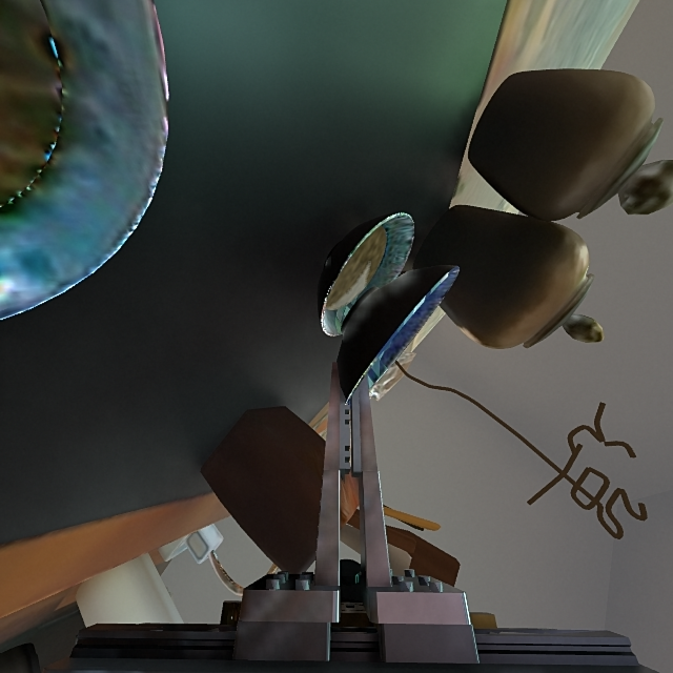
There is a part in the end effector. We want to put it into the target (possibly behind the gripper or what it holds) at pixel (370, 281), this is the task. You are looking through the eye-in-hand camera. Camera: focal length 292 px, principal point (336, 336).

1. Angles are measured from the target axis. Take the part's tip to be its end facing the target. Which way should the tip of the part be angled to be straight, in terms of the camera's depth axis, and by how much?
Away from the camera, 4°

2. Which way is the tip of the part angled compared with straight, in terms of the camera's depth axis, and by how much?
Toward the camera, 4°

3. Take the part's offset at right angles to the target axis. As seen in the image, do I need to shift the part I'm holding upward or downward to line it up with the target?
upward

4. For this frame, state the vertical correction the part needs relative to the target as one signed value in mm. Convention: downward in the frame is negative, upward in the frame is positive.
+17 mm

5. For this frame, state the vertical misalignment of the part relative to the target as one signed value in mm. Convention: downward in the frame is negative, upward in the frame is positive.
-17 mm

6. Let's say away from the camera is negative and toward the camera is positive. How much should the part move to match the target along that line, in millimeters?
-31 mm

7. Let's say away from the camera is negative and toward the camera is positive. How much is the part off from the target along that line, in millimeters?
+31 mm

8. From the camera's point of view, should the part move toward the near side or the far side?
Toward the far side.
